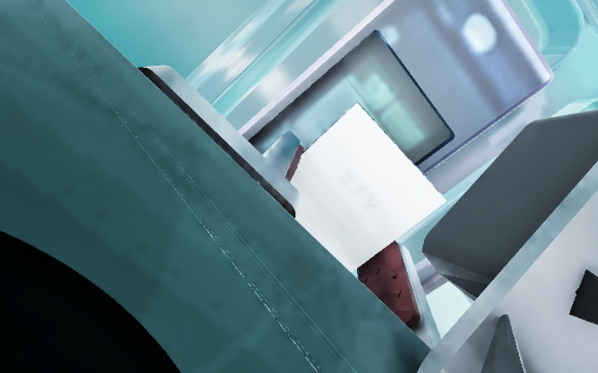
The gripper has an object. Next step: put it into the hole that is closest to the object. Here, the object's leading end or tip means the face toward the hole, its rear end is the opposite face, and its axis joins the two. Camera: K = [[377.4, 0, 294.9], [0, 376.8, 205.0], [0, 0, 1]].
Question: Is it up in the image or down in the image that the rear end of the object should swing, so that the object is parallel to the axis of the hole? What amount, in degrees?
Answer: 5 deg up
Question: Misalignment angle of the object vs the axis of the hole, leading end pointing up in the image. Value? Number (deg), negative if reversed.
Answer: 5
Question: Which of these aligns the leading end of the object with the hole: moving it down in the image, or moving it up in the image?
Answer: Up
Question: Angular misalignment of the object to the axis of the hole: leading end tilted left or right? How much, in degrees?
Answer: 2 deg right
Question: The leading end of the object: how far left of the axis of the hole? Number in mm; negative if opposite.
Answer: 2.8
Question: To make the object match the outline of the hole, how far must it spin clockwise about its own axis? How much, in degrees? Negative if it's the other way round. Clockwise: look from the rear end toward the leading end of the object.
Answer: 4
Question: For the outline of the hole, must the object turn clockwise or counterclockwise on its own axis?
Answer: Clockwise
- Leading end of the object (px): [323, 216]
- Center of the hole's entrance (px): [332, 152]
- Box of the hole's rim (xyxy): [216, 26, 458, 256]
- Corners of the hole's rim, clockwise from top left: [216, 166], [377, 26], [458, 137], [296, 256]
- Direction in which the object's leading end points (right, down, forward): [0.12, -0.37, 0.92]
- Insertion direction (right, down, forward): [0.08, -0.29, 0.95]
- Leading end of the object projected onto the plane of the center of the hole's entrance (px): [323, 210]
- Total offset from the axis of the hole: 21.2 mm
